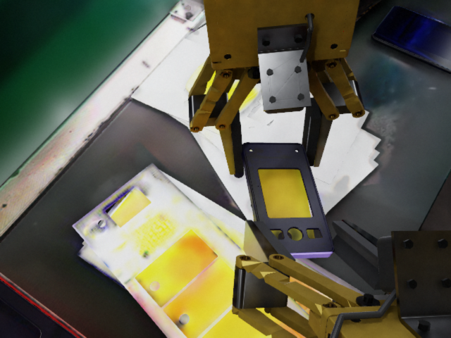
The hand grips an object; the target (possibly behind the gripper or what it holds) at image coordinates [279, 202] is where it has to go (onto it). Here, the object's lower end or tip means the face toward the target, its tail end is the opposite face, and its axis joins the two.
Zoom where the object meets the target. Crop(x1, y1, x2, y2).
crop(150, 50, 420, 320)
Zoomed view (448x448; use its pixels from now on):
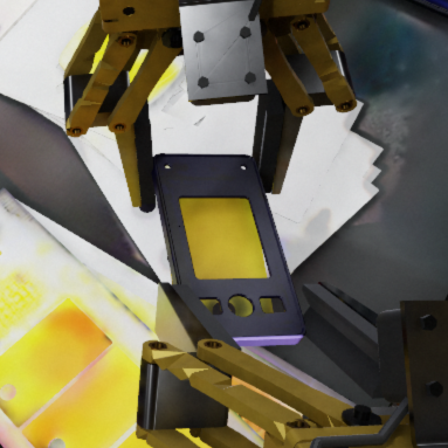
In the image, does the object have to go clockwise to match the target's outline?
Yes.
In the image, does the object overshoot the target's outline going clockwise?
No.
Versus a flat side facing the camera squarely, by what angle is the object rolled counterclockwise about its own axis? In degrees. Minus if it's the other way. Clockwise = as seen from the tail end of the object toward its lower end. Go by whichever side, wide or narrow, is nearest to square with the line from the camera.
30
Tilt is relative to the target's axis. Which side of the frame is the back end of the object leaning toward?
Right
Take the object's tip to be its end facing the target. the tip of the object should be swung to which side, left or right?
right
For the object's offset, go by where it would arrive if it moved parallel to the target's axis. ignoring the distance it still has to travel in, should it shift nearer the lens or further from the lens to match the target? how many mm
further from the lens, 7.1 mm
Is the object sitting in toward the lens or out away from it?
in
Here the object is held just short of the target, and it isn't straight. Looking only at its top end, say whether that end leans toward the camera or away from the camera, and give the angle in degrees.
Away from the camera, 11°
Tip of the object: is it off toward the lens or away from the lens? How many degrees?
Toward the lens, 11°
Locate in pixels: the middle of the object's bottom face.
(221,246)
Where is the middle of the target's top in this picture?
(215,253)
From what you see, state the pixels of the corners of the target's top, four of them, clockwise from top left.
(160,187), (250,178), (276,326), (177,336)
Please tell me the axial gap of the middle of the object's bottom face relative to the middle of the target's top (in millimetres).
21.5
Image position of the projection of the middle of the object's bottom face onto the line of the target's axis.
(216,232)
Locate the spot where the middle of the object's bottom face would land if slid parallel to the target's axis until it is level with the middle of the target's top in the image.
(220,267)
